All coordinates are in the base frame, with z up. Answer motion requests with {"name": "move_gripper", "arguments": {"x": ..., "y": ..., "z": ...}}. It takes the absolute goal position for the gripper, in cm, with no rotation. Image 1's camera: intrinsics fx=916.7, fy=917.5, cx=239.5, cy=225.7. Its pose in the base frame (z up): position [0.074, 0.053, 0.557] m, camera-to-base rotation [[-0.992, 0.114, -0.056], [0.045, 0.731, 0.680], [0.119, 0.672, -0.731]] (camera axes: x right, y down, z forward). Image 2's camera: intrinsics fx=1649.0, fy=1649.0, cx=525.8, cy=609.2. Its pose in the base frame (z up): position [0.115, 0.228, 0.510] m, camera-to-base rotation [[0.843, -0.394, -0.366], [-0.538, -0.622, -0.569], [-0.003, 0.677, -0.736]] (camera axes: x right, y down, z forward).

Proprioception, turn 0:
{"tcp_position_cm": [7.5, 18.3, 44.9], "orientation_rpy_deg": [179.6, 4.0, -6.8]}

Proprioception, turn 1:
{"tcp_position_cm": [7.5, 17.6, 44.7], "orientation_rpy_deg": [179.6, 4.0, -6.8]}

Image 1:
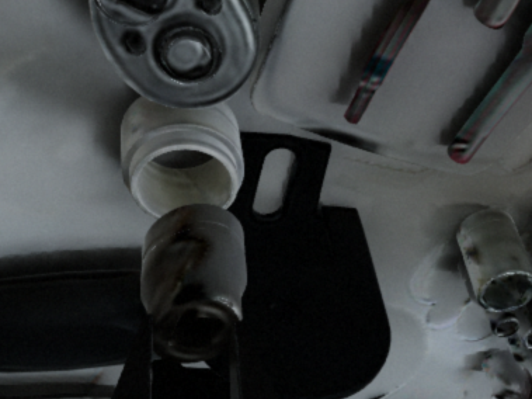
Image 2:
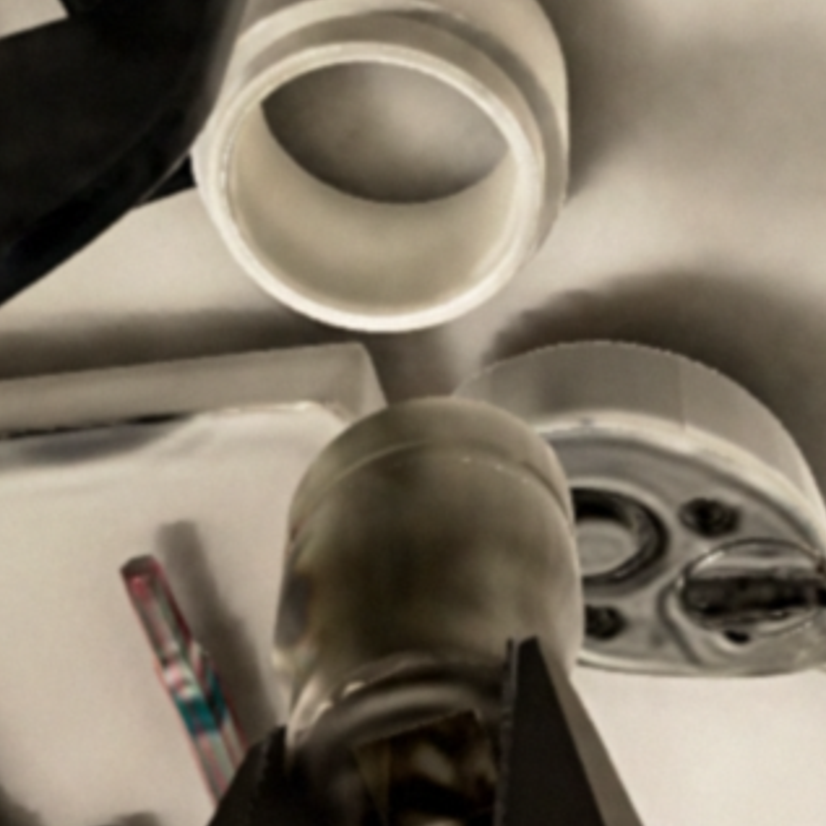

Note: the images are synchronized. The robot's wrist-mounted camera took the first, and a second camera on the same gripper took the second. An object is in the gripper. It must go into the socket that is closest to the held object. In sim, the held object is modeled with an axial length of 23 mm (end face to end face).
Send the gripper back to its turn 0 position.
{"name": "move_gripper", "arguments": {"x": 7.5, "y": 18.3, "z": 44.9}}
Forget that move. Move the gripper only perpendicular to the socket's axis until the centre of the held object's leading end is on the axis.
{"name": "move_gripper", "arguments": {"x": 7.5, "y": 18.6, "z": 44.7}}
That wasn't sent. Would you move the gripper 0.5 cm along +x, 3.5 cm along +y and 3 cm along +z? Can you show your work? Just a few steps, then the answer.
Now at [7.5, 17.6, 44.7]
Move by [0.5, 3.5, 3.0]
x: 7.5 + 0.5 = 8.0
y: 17.6 + 3.5 = 21.1
z: 44.7 + 3.0 = 47.7
Answer: {"name": "move_gripper", "arguments": {"x": 8.0, "y": 21.1, "z": 47.7}}
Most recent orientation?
[179.6, 4.0, -6.8]
